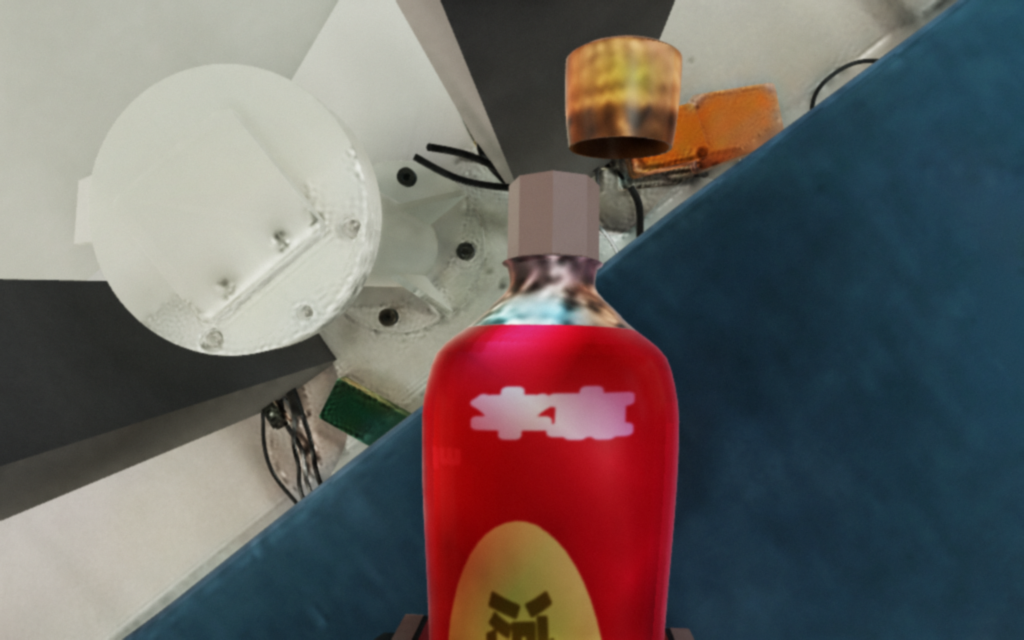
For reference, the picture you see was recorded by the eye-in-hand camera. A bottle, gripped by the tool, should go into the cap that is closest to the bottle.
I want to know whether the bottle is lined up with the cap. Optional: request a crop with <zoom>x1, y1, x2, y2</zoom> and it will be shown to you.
<zoom>290, 0, 770, 480</zoom>
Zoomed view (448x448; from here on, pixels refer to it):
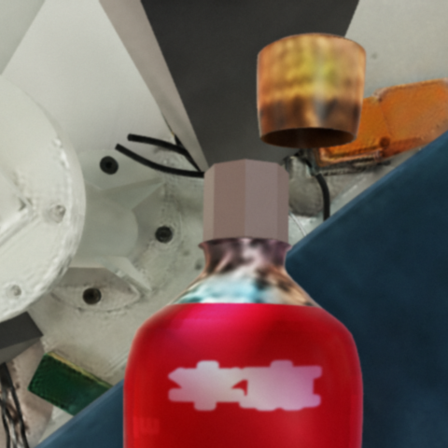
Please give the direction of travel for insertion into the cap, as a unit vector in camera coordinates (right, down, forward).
[0.03, -1.00, -0.05]
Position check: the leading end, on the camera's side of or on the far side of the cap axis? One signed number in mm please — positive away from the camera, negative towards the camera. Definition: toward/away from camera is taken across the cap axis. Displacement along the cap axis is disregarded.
0.7
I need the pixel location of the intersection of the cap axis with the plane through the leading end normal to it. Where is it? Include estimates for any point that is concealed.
x=306, y=173
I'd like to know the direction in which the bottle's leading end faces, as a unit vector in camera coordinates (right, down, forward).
[0.02, -0.99, 0.10]
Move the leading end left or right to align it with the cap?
Right
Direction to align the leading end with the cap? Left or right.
Right
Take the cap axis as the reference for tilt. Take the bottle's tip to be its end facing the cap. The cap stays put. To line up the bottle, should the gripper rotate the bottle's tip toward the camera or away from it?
Rotate the tip 8° toward the camera.
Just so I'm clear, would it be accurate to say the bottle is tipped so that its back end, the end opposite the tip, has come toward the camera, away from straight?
Yes
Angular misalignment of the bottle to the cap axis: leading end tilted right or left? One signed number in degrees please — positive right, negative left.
-1
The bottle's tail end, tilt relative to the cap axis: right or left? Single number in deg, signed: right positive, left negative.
1
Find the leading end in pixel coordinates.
x=246, y=173
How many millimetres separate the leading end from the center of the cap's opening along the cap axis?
10.0 mm
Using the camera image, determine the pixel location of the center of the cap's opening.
x=308, y=138
